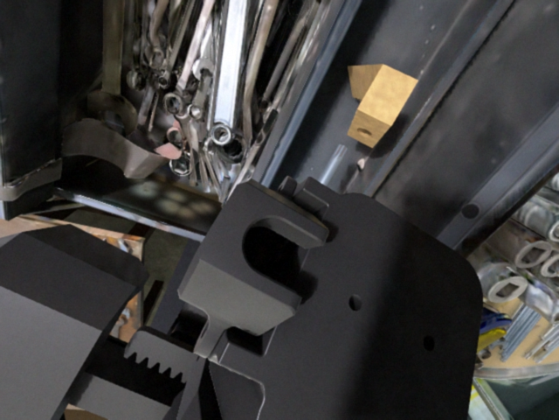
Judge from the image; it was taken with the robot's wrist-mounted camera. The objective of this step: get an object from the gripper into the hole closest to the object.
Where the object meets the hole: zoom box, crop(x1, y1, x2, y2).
crop(320, 100, 420, 200)
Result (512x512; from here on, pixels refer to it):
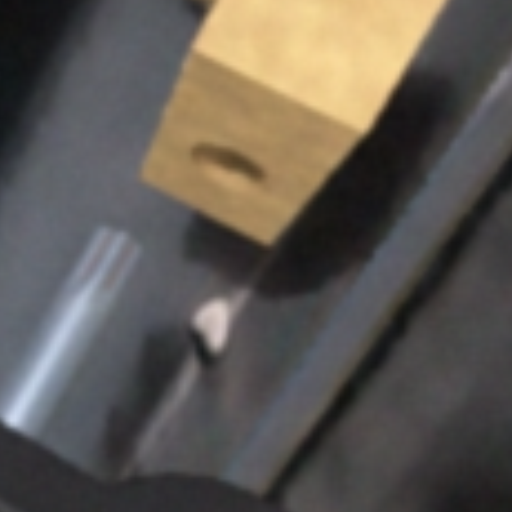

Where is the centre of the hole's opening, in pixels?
(229, 169)

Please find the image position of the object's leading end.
(121, 240)

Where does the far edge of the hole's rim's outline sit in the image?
(220, 183)

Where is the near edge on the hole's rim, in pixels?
(240, 153)

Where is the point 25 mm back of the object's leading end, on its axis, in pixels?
(32, 392)

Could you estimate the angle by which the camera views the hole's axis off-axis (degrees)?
68°

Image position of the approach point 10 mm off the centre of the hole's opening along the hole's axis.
(192, 233)

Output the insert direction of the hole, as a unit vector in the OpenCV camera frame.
[0.50, -0.86, -0.04]

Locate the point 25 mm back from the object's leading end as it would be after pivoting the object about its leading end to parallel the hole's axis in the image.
(30, 394)

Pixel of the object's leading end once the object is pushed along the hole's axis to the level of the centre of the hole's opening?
(171, 153)

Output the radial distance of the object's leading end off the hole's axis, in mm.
9.1 mm
